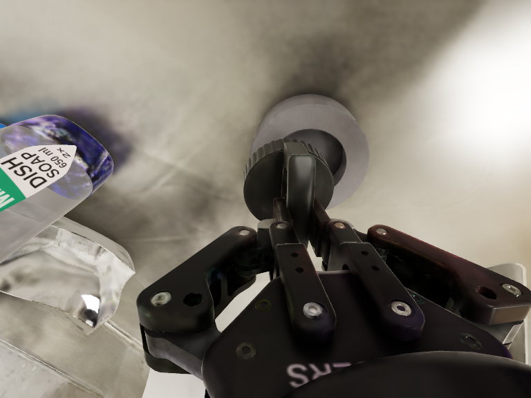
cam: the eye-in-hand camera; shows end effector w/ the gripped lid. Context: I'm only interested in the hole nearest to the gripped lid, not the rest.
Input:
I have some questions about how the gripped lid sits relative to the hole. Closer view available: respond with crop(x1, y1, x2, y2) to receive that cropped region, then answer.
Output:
crop(220, 80, 420, 280)
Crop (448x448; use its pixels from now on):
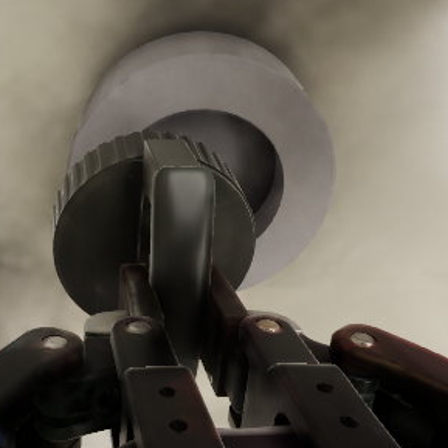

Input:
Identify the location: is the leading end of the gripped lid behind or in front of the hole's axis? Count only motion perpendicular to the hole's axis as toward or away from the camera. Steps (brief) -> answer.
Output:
Leading end at (147, 222), hole at (197, 191)
Gap along the axis ≈ 37.4 mm
Pushed straight in, it lands at (147, 179)
Its miss has a component of 16.1 px toward the viewer
Scale that way ≈ 2.18 px/mm
Offset = 16.1 / 2.18 = 7.4 mm
Answer: In front

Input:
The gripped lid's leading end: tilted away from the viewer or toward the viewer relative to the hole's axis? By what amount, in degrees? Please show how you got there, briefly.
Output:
Leading end at (147, 222)
50 mm back along its center line: (168, 300)
If it were straight, that would be at (145, 305)
The difference has a component of 3.3 px toward the viewer
At about 2.77 px/mm, that's 3.3 / 2.77 = 1.2 mm
Its rear end leans asin(1.2 / 50) = 1° that way, so its leading end points away from the viewer
Answer: Away, 1 degree

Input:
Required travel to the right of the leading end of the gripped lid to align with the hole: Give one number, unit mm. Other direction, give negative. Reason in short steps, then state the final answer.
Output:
Leading end at (147, 222), hole at (197, 191)
Gap along the axis ≈ 37.4 mm
Pushed straight in, it lands at (147, 179)
Its miss has a component of 48.6 px to the left
Scale that way ≈ 2.41 px/mm
Offset = 48.6 / 2.41 = 20.2 mm
Answer: 20.2

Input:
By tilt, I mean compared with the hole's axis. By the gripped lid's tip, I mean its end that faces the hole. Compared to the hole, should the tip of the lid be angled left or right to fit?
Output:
Right.

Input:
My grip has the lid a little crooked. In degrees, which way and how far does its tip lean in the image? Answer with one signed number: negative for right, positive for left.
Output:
8°

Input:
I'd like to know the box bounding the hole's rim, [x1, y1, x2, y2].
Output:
[114, 109, 284, 261]

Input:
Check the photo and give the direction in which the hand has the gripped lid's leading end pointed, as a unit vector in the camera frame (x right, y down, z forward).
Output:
[-0.06, -0.51, 0.86]
